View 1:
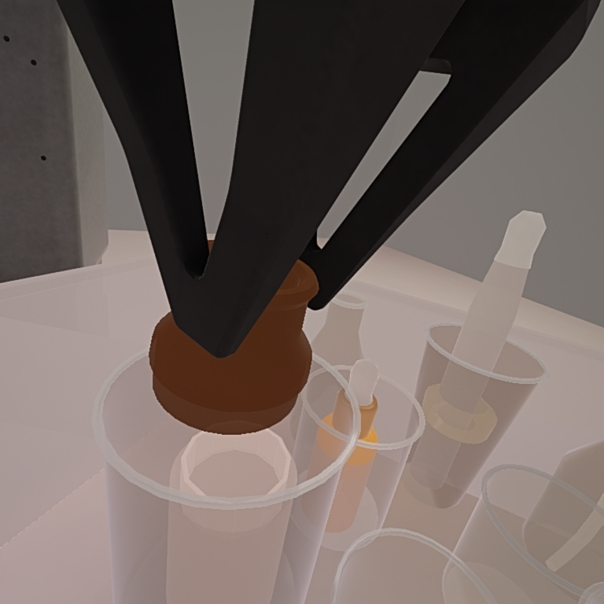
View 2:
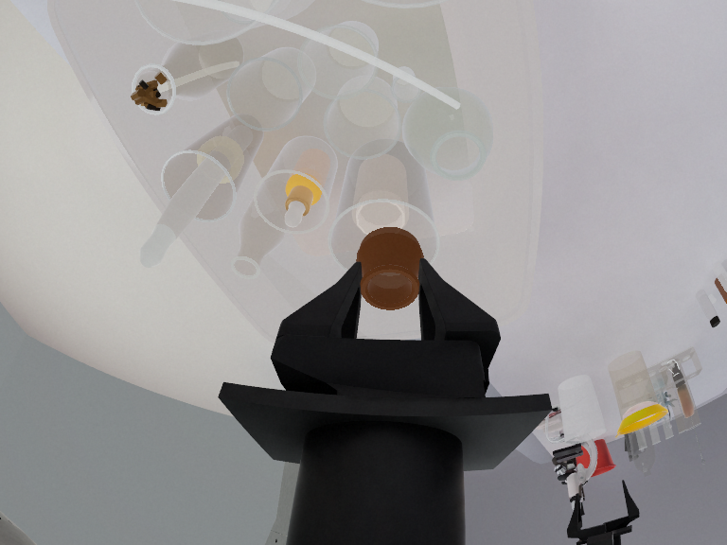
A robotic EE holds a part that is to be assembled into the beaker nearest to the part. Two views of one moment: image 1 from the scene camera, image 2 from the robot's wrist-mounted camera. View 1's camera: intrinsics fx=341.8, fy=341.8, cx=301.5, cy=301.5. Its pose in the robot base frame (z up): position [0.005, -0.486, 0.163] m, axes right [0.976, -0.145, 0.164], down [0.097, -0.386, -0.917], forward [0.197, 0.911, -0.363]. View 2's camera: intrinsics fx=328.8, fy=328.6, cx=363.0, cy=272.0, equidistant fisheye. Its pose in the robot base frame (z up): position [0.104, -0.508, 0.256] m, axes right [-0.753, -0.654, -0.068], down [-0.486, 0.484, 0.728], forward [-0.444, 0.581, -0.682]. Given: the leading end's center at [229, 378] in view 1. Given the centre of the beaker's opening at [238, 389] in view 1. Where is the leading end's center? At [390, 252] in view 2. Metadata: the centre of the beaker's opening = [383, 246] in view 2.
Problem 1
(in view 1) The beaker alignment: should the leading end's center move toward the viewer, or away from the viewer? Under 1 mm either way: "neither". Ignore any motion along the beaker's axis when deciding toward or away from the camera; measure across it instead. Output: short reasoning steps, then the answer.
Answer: View 1: leading end at [229, 378], beaker at [238, 389]
View 2: leading end at [390, 252], beaker at [383, 246]
Let g be the gap along the axis, d the offset away from view 1's camera, and s the offset to the right in view 1
s ≈ -2.7 mm
In view 1 it looks 2.7 mm out along the axis: 0.8 g + 0.6 d + 0.01 s = 2.7
In view 2 it looks 4.1 mm across the axis (right is positive): -0.69 d - 0.72 s = 4.1
Solving: g = 5.8 mm, d = -3.1 mm
So: Away
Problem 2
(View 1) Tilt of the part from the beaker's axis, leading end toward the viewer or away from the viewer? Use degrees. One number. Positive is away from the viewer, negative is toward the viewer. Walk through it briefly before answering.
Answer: Leading end at [229, 378]
10 mm back along its center line: [235, 348]
If it were straight, that would be at [232, 346]
The difference has a component of 1.5 px toward the viewer
At about 1.95 px/mm, that's 1.5 / 1.95 = 0.8 mm
Its back end leans asin(0.8 / 10) = 5° that way, so its leading end points away from the viewer
So: 5
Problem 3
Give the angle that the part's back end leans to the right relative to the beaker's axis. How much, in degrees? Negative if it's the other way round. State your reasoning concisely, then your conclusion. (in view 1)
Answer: Leading end at [229, 378]
10 mm back along its center line: [235, 348]
If it were straight, that would be at [232, 346]
The difference has a component of 2.6 px to the right
At about 3.89 px/mm, that's 2.6 / 3.89 = 0.7 mm
Its back end leans asin(0.7 / 10) = 4° that way, so its leading end points to the left
So: 4
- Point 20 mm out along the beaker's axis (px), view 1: [245, 327]
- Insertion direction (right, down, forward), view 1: [-0.16, 0.92, 0.36]
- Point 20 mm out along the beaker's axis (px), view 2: [383, 269]
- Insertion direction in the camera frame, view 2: [0.07, -0.73, 0.68]
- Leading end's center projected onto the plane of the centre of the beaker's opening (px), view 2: [390, 246]
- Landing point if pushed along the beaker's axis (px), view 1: [227, 395]
